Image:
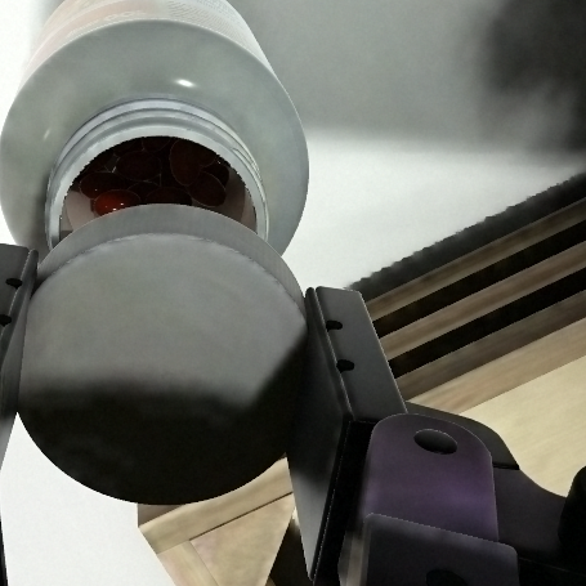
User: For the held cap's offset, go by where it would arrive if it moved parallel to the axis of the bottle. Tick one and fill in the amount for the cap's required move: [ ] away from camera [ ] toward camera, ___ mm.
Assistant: Toward camera, 5.4 mm
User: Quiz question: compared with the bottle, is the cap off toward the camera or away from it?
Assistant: Away from it
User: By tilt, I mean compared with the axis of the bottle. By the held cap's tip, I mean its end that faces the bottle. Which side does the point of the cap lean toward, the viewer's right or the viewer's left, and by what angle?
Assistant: The viewer's right, 3°
